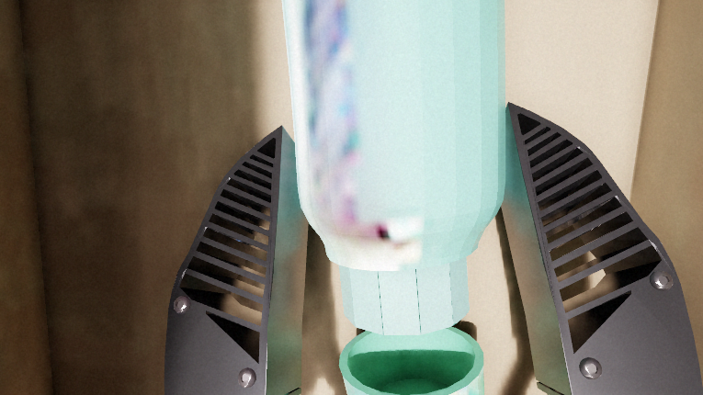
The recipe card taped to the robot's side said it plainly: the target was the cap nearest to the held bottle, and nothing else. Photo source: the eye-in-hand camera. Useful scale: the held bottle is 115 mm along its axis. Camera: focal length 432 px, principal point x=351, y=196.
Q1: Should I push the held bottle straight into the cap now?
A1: Yes. It's lined up and straight, so guide it straight in.
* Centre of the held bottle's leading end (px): x=405, y=306
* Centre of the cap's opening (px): x=409, y=354
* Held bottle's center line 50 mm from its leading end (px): x=390, y=123
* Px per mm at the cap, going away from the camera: 1.9
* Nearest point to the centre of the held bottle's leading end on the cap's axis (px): x=404, y=305
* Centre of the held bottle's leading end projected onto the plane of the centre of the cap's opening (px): x=410, y=355
